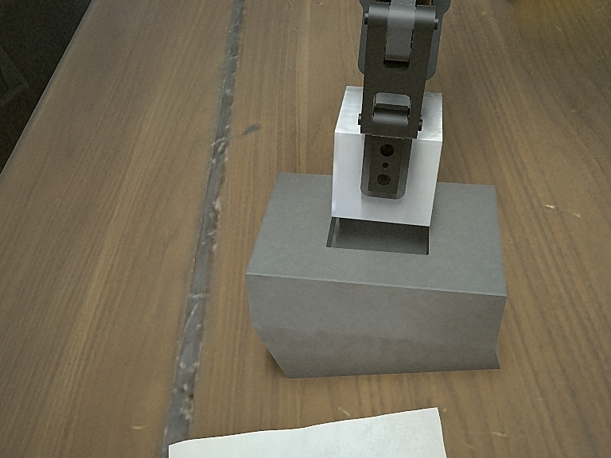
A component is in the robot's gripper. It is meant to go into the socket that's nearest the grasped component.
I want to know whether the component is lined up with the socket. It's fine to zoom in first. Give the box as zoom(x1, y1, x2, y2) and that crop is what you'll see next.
zoom(290, 120, 490, 320)
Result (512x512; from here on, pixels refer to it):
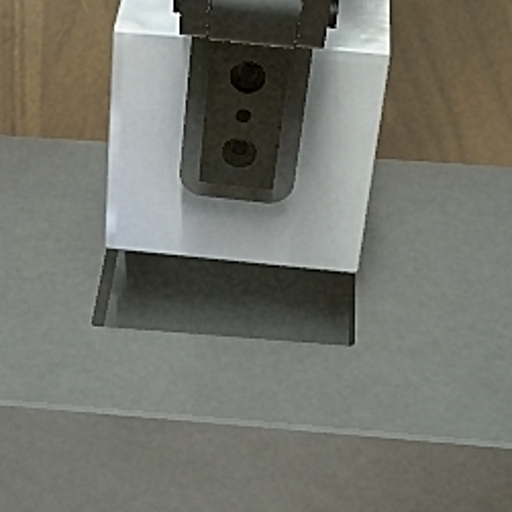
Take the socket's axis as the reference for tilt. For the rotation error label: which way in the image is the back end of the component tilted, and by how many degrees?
Right, 2°
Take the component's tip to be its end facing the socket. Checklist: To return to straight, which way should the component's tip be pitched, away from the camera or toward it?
The tip should be pitched 3° away from the camera.
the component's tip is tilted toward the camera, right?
yes
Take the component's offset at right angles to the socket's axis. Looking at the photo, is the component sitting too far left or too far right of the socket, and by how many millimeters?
Too far right, 0.9 mm
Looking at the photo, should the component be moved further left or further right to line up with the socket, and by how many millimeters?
Further left, 0.9 mm
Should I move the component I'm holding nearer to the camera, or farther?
I should move it nearer.
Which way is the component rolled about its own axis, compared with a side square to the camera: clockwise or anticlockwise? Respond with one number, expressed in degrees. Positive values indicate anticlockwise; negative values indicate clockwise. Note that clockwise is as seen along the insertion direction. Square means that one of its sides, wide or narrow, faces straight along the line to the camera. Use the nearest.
-1
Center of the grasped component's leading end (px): (238,189)
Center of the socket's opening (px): (230,250)
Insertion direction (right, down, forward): [0.03, 0.77, 0.64]
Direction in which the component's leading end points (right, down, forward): [-0.01, 0.80, 0.59]
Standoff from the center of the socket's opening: 8.2 mm
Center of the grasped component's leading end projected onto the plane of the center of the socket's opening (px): (236,219)
